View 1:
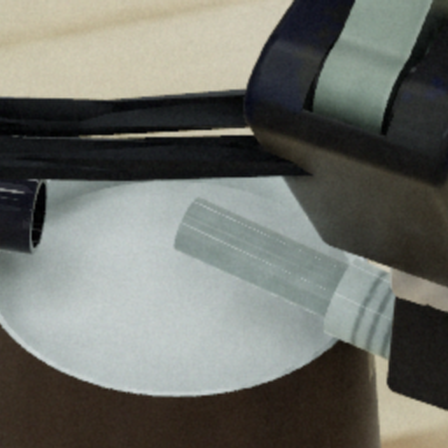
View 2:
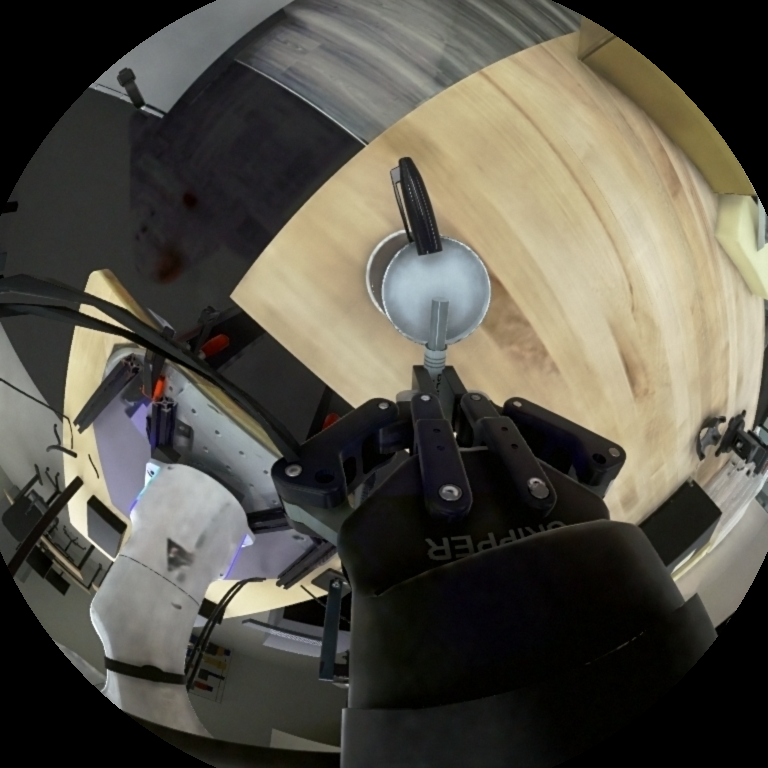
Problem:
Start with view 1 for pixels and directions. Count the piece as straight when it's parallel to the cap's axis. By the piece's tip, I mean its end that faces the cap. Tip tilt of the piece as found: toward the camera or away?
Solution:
As found, the tip is tilted 6.6° away from the camera.
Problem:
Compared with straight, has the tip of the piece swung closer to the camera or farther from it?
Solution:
farther
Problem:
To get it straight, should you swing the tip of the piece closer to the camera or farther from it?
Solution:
closer
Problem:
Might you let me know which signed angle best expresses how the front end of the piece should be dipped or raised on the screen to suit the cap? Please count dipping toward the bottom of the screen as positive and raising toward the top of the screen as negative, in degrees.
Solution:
+15.5°
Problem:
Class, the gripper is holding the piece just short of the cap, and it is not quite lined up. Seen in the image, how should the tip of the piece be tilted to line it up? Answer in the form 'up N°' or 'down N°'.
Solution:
down 15.5°
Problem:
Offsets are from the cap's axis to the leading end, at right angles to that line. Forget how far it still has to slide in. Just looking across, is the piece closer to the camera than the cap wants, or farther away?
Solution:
closer
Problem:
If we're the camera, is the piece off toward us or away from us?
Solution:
toward us
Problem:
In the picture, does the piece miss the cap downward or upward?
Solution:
It misses upward in the picture.
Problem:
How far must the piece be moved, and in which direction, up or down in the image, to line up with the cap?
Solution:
2 mm down
